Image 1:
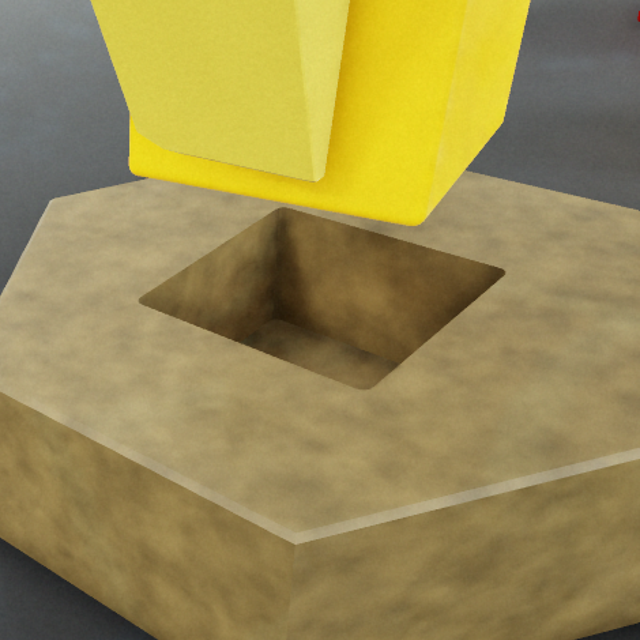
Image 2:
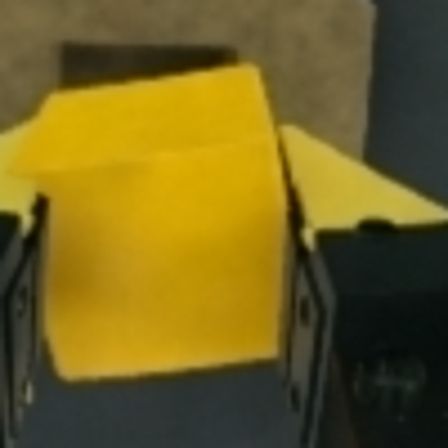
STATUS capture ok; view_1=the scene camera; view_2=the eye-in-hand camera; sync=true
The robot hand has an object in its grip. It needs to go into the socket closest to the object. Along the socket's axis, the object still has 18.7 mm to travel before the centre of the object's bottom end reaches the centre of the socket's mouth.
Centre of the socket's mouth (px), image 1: (318, 286)
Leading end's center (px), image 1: (317, 151)
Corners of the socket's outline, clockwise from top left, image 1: (133, 301), (281, 205), (509, 270), (366, 392)
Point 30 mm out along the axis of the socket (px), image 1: (341, 34)
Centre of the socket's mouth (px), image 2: (142, 131)
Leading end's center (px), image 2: (168, 172)
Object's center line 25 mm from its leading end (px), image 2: (162, 253)
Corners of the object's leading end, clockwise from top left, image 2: (47, 92), (255, 61), (285, 242), (87, 269)
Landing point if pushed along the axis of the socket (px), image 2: (165, 128)
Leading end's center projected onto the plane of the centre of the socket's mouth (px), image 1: (304, 301)
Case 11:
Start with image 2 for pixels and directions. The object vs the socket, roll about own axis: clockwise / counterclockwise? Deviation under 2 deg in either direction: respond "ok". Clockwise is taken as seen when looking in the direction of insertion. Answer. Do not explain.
Counterclockwise
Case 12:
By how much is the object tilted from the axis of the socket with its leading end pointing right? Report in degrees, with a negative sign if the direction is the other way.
4
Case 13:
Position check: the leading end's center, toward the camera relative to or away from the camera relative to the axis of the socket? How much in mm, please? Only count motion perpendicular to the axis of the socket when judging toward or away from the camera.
Toward, 0.3 mm
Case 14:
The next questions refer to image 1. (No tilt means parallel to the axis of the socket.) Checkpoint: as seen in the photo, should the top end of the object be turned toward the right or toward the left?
left
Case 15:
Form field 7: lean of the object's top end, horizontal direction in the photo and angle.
Right, 2°
